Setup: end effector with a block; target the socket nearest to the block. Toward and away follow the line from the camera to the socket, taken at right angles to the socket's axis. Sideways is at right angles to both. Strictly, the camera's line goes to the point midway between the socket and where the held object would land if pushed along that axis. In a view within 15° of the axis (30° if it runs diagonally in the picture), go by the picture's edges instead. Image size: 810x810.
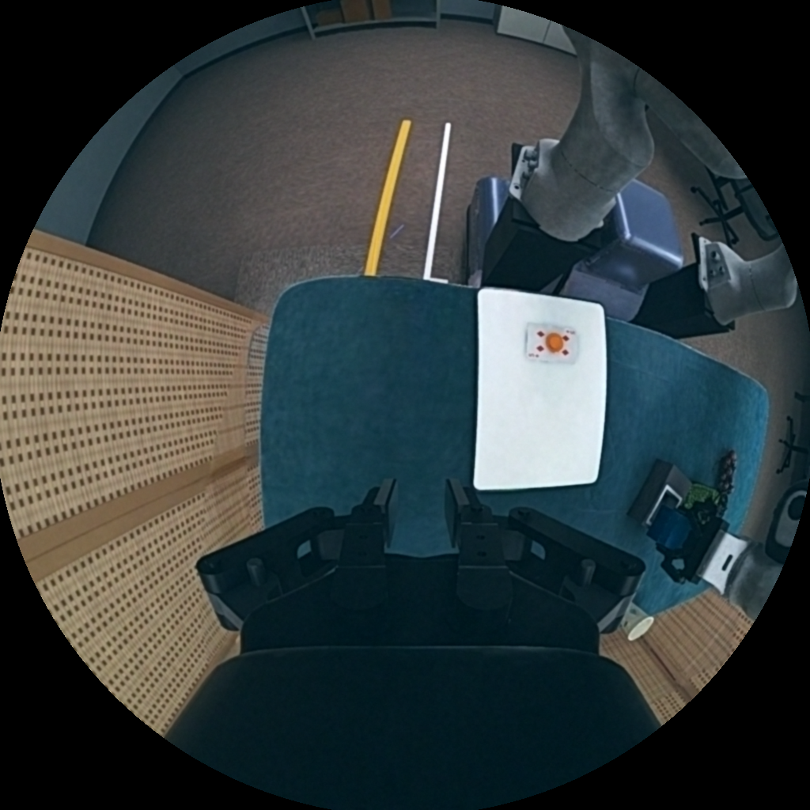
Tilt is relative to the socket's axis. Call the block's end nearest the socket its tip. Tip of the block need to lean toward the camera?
Yes
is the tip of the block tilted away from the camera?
yes
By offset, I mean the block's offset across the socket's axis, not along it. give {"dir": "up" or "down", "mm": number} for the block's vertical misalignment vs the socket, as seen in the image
{"dir": "down", "mm": 25}
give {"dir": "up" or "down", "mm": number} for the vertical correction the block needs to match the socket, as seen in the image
{"dir": "up", "mm": 25}
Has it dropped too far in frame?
Yes
